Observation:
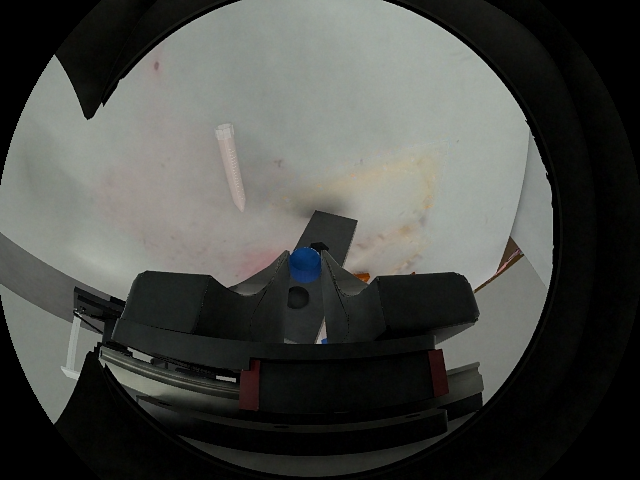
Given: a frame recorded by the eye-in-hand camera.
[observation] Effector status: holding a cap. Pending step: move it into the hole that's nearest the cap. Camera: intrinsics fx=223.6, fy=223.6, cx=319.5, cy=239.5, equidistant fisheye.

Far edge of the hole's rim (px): [295, 286]
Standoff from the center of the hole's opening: 56.3 mm
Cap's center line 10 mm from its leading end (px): [304, 260]
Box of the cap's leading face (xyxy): [289, 256, 321, 282]
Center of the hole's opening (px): [296, 297]
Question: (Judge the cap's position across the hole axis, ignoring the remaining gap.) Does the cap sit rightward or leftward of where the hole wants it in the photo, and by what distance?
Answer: Rightward, 10.0 mm
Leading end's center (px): [305, 269]
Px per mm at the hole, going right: 1.1
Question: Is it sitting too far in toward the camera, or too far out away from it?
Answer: Too far in toward the camera
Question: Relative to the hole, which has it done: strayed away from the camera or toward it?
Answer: toward
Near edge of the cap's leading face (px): [307, 282]
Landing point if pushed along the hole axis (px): [308, 303]
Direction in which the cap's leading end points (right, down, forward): [-0.01, 0.66, 0.75]
